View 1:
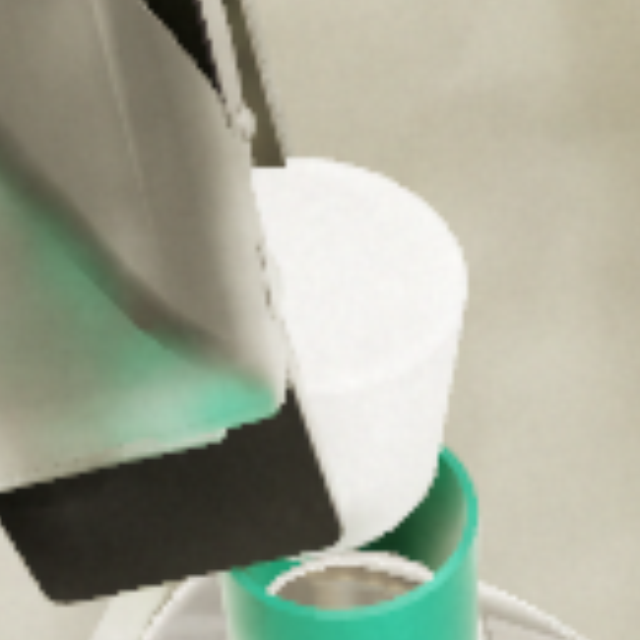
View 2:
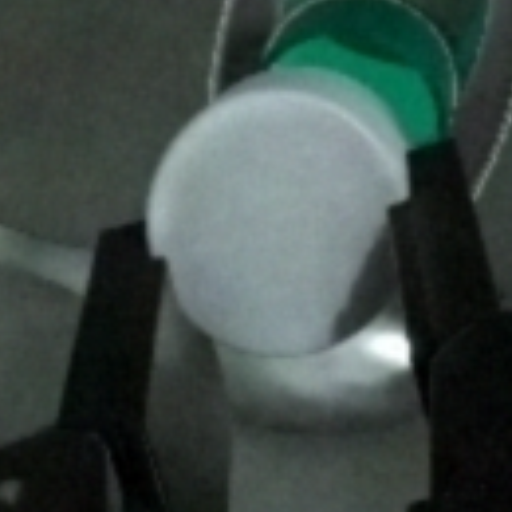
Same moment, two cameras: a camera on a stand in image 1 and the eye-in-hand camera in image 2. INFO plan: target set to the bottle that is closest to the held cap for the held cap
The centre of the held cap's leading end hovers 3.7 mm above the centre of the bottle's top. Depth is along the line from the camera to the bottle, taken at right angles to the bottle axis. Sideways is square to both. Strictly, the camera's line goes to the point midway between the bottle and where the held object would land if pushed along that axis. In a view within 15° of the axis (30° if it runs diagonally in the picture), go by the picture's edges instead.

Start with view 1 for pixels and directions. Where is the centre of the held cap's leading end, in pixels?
(284, 436)

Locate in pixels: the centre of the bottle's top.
(344, 512)

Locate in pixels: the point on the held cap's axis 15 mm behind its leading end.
(297, 295)

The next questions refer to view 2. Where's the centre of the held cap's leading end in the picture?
(299, 188)

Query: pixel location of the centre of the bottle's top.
(343, 127)

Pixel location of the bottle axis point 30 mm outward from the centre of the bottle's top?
(306, 227)

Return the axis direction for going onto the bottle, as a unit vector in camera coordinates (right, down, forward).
[0.09, -0.09, 0.99]

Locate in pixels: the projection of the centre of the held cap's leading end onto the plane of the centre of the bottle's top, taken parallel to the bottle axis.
(304, 177)

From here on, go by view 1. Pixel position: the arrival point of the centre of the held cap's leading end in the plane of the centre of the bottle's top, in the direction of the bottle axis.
(288, 469)

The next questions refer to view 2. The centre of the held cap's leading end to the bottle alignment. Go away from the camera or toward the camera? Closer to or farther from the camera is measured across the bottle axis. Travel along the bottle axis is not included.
Toward

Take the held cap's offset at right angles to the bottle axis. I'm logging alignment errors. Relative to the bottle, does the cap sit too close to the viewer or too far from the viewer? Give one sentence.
It sits too far from the viewer.

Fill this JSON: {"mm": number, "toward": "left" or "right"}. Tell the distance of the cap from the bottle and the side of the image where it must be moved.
{"mm": 1.8, "toward": "right"}

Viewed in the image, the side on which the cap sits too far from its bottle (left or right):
Left

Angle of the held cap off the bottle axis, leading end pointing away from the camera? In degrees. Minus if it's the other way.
7

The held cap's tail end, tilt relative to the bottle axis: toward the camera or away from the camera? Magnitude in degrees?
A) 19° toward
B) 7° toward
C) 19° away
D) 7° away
B

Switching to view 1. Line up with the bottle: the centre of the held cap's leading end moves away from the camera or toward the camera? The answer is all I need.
Toward

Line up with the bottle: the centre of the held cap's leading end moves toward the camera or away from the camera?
Toward
